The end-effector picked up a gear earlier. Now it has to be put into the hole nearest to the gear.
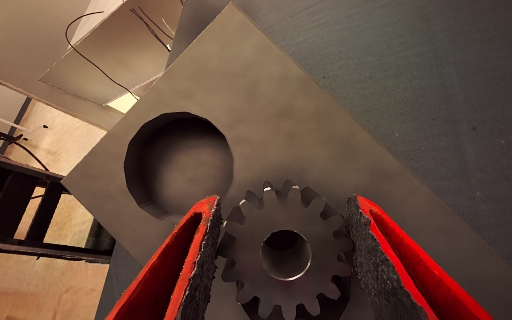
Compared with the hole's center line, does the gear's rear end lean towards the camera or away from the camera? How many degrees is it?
Away, 1 degree
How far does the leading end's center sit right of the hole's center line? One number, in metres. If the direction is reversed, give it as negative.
-0.002
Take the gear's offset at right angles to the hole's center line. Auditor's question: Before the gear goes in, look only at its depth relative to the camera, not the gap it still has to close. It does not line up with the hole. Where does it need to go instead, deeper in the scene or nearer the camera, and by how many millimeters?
Deeper in the scene, 22 mm
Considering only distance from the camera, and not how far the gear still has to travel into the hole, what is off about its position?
It is too close to the camera
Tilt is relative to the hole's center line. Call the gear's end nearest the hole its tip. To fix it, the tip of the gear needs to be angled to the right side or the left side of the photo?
It needs to be angled to the right side.
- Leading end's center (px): [280, 232]
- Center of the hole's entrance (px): [293, 282]
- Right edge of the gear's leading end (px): [333, 223]
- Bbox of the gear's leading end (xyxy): [228, 179, 333, 284]
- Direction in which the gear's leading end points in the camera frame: [0.02, -0.01, 1.00]
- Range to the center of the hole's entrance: 12.4 cm
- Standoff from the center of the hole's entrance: 0.003 m
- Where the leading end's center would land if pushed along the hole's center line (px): [280, 230]
